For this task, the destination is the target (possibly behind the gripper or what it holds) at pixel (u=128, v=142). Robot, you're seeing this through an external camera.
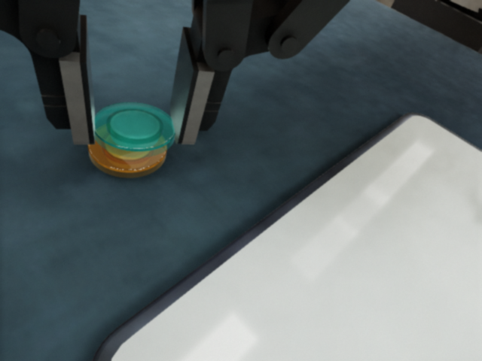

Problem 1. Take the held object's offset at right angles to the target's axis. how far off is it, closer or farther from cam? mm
closer, 1.7 mm
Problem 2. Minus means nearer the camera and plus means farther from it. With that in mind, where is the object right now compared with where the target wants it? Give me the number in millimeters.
-1.7 mm
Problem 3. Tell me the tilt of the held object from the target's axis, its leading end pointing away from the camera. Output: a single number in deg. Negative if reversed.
-3
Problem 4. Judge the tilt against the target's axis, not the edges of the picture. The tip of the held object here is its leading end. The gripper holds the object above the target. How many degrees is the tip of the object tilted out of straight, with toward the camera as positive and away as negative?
+3°
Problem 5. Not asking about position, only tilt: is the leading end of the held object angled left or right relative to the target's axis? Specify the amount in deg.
0 degrees
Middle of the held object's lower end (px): (135, 135)
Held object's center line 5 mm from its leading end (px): (135, 124)
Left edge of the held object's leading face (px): (93, 132)
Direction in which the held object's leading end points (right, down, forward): [-0.23, 0.71, 0.66]
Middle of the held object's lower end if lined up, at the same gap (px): (129, 132)
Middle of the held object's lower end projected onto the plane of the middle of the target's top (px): (134, 145)
